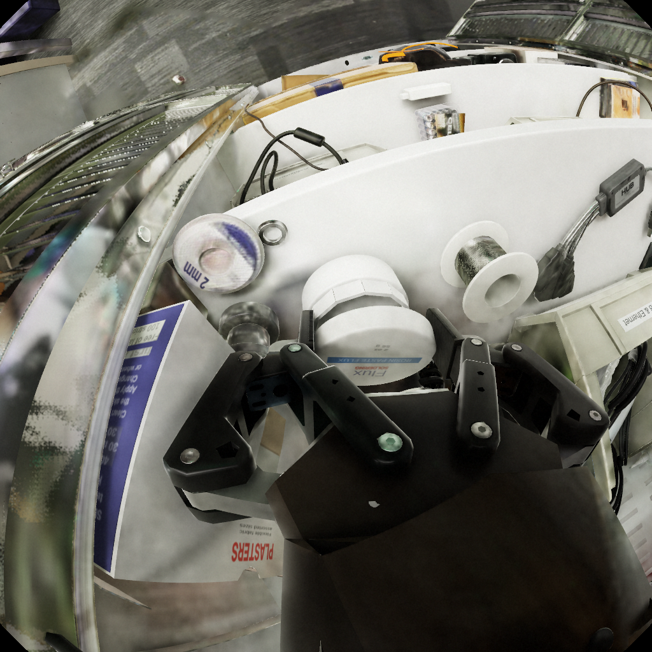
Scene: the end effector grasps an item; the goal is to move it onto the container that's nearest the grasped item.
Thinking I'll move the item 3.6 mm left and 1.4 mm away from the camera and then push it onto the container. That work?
No. Tilt the item's back end 9° right and 7° towards the camera, pivoting on its leading end. Then make that move, and slide it straight on.
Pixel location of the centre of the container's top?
[362, 331]
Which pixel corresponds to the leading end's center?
[372, 340]
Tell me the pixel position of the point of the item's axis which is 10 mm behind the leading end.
[374, 357]
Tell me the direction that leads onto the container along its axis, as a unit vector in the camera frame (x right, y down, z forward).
[-0.15, -0.73, 0.66]
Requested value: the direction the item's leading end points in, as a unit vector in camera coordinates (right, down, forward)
[-0.04, -0.84, 0.55]
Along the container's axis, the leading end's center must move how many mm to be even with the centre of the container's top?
9.5 mm
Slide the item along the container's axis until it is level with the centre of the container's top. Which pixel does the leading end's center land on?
[368, 327]
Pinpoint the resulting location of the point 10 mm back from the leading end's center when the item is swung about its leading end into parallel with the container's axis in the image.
[377, 356]
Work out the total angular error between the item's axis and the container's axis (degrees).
11°
